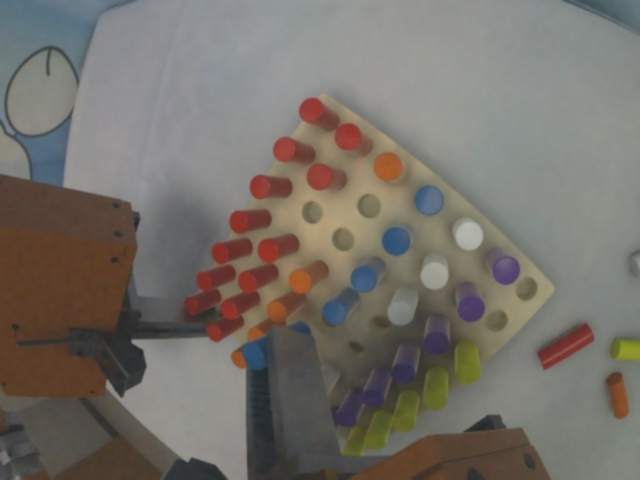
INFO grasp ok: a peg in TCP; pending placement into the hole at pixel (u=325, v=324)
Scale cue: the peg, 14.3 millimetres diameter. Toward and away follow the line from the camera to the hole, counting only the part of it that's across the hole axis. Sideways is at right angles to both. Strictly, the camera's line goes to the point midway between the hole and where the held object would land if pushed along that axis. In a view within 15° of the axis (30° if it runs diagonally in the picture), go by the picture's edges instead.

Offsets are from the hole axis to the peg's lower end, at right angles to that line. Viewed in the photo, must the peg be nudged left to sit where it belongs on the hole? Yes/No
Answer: No

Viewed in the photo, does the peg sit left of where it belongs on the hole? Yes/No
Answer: Yes

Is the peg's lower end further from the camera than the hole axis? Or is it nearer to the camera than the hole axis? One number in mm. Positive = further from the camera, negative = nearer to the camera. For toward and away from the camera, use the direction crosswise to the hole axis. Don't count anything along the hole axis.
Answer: -6.7

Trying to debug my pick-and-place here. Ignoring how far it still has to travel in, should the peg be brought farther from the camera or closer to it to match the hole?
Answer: Farther

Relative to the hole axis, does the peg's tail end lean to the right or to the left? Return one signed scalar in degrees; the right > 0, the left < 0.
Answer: -10

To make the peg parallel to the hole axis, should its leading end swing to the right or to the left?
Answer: left

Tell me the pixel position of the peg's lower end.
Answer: (301, 332)

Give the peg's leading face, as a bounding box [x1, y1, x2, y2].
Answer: [291, 320, 312, 344]

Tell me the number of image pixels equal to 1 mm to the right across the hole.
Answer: 1.5

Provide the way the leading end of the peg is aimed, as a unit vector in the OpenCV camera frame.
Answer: [0.51, -0.05, 0.86]

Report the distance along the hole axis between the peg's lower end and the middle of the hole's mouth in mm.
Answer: 36.2 mm

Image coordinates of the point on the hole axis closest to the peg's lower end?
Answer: (302, 347)

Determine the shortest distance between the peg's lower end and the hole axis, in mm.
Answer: 9.4
